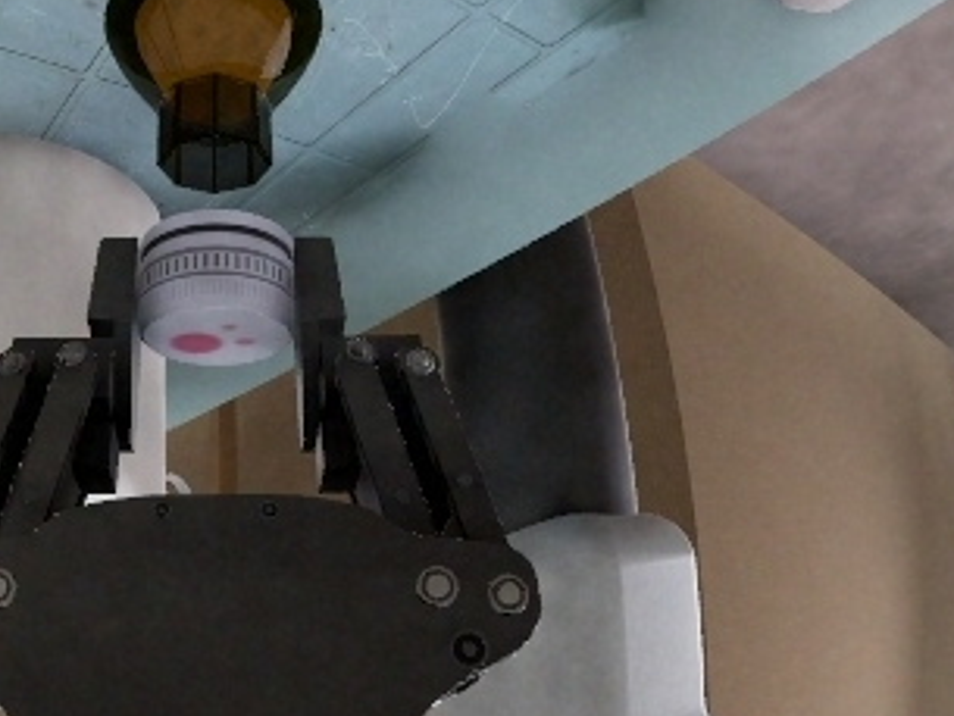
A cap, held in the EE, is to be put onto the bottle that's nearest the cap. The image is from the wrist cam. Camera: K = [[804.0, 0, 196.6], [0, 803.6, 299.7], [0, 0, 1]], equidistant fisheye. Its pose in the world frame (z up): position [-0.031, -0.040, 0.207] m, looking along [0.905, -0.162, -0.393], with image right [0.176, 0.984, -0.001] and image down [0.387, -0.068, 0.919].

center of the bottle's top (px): (214, 164)
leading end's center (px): (216, 249)
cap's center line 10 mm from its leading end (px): (216, 296)
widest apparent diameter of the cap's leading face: 152 px
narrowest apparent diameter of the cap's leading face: 75 px
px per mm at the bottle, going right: 4.9
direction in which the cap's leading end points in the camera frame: [0.01, -0.90, 0.43]
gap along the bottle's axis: 20 mm
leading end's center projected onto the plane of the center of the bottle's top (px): (215, 159)
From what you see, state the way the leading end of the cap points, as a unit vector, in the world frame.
[0.04, 0.00, -1.00]
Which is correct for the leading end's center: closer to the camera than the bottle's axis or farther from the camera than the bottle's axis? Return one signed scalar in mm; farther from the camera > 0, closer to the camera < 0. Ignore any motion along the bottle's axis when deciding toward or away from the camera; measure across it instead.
-2
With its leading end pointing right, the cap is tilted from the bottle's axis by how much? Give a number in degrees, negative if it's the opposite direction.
0.5
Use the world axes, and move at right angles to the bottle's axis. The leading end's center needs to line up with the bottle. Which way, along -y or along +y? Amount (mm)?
0 mm
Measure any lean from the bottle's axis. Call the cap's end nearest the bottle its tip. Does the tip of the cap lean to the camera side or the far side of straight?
It leans to the far side, by 2.3°.
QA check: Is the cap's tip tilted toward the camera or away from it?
The tip is tilted 2.3° away from the camera.
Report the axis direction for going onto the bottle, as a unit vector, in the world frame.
[0.00, 0.00, -1.00]
